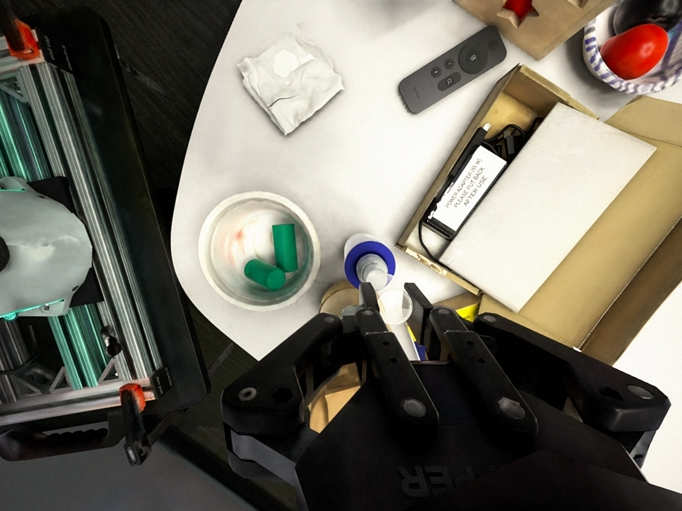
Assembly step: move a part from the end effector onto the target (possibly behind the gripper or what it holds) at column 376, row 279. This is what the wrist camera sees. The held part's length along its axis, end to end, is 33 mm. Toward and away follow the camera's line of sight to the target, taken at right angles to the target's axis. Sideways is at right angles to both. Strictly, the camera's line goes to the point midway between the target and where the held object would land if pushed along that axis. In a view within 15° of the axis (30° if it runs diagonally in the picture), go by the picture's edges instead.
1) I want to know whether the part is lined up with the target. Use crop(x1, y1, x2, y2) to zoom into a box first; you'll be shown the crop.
crop(320, 230, 420, 330)
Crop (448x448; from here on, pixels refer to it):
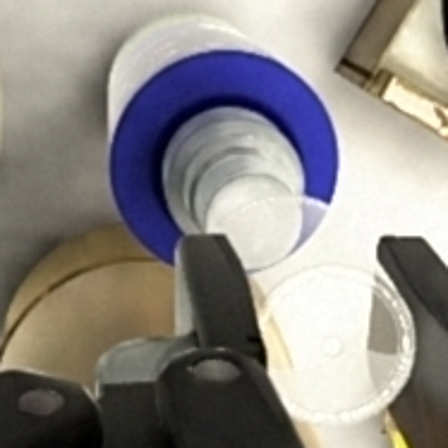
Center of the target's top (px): (252, 222)
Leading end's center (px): (284, 283)
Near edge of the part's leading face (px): (244, 203)
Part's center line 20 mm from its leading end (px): (310, 318)
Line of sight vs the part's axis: 17°
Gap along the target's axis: 32 mm
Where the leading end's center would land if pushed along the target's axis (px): (258, 231)
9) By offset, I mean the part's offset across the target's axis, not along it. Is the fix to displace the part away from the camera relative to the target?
No
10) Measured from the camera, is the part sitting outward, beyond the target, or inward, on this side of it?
Outward
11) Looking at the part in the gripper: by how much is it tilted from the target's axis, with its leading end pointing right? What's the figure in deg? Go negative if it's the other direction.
-3
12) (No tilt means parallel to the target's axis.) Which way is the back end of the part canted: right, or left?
It's canted right.
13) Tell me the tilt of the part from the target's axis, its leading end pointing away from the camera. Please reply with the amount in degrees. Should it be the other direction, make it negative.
2
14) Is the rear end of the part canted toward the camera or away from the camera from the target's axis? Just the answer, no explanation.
Toward
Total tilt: 4°
